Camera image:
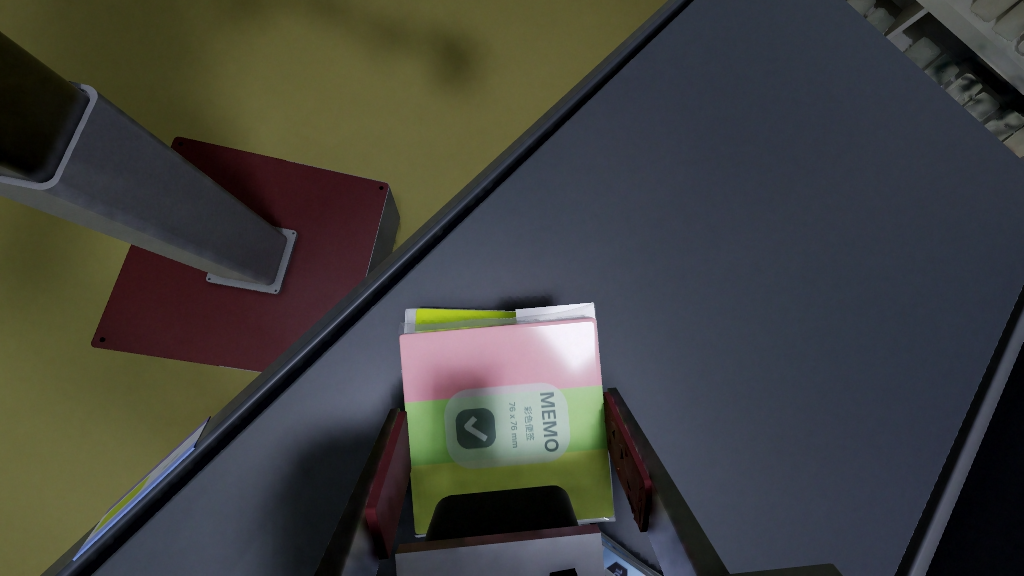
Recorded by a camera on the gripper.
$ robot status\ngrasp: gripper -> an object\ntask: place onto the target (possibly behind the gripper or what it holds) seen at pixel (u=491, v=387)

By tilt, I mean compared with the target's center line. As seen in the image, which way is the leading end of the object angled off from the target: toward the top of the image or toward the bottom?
top

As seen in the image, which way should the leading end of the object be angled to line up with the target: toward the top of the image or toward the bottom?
bottom

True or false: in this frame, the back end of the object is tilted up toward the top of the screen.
False

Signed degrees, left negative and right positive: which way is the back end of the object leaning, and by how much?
-9°

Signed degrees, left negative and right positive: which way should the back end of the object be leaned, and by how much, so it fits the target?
+9°

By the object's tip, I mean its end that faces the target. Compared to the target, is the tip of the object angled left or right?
Right.

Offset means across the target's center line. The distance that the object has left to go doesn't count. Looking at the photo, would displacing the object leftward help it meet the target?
Yes

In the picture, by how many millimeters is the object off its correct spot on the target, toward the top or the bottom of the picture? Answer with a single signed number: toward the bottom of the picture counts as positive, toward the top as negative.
+11 mm

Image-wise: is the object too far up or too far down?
Too far down

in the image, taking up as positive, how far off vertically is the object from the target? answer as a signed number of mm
-11 mm

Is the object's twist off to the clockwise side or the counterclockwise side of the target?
counterclockwise
